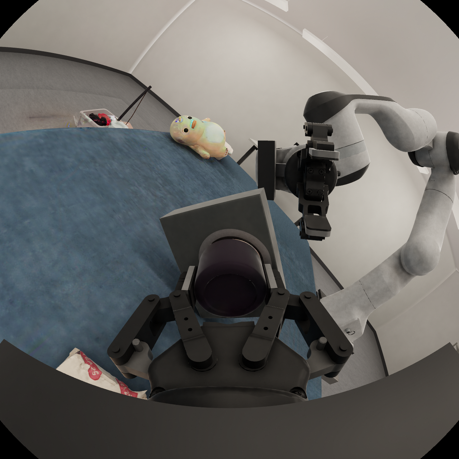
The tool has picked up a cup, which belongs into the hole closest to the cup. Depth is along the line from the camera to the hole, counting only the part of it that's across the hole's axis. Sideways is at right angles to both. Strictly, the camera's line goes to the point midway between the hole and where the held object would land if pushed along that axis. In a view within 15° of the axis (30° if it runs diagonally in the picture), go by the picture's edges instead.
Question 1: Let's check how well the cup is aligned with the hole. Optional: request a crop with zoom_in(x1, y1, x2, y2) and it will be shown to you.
zoom_in(190, 200, 310, 320)
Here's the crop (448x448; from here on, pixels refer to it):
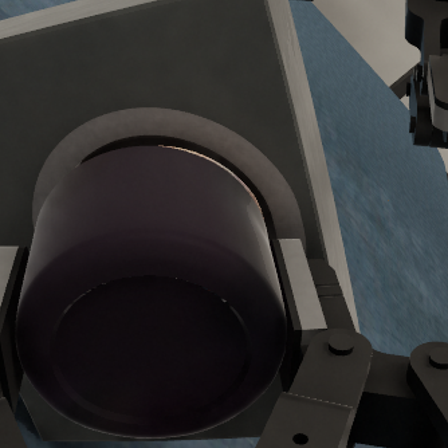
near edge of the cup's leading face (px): (196, 149)
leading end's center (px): (152, 246)
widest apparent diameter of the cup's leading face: 226 px
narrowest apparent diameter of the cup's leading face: 190 px
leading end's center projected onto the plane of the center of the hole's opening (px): (163, 226)
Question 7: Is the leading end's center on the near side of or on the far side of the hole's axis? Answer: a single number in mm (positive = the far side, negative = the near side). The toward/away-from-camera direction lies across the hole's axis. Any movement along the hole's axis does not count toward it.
-3.8
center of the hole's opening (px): (164, 239)
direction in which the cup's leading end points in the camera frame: [0.01, -0.38, 0.93]
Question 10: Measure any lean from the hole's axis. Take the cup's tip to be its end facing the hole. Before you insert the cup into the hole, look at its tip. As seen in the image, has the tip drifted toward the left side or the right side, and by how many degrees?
The left side, 14 degrees
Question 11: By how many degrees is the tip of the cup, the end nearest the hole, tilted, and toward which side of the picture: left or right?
14° to the left
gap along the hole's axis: 10.7 mm
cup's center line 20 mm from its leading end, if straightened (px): (130, 290)
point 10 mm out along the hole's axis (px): (154, 259)
